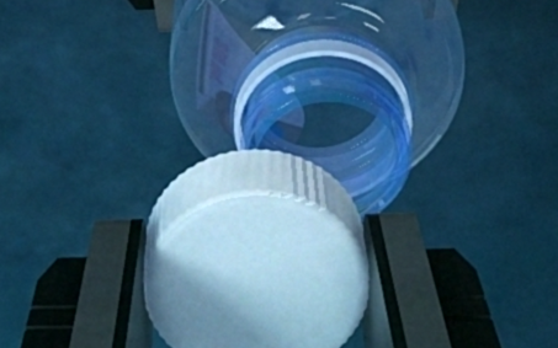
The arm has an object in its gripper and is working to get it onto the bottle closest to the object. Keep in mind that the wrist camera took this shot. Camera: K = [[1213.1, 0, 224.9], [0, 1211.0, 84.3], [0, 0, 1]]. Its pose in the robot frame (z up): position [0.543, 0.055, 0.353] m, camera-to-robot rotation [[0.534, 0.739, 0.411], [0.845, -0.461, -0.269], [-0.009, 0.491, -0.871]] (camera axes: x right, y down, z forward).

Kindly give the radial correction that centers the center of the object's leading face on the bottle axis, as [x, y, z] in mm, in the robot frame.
[11.4, 7.7, 0.0]

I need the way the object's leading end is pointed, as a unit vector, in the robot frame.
[0.05, -0.05, -1.00]

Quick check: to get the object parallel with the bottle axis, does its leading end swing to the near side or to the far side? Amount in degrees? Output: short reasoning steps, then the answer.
If it were straight, the object would be seen about 37° from end-on
It's seen about 33° from end-on
Its rear end leans 37 - 33 = 4° to the near side, so its leading end points to the far side
Final answer: 4° to the near side

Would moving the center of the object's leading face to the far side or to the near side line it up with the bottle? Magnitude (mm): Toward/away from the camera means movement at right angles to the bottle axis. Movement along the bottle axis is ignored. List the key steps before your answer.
Leading end at [254, 244], bottle at [327, 164]
Gap along the axis ≈ 29.8 mm
Pushed straight on, it lands at [252, 135]
Its miss has a component of 33.3 px to the near side
Scale that way ≈ 5.05 px/mm
Offset = 33.3 / 5.05 = 6.6 mm
Final answer: 6.6 mm to the far side

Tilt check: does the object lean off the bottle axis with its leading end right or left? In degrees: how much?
1° left

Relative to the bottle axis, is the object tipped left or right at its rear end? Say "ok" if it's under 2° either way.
ok

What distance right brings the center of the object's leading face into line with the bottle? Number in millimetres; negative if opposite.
12.1

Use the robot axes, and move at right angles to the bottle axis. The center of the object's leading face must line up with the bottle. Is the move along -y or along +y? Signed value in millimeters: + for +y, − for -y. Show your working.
Move right ≈ 12.1 mm, along [0.46, 0.89, 0.00]
Move to the far side ≈ 6.6 mm, along [0.89, -0.46, 0.00]
y: 12.1 × 0.89 + 6.6 × -0.46 = 7.7 mm
Final answer: 7.7

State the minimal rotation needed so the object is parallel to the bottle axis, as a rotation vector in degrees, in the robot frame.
[3, 3, 0]
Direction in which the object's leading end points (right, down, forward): [0.00, -0.43, 0.90]
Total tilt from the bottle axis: 4°
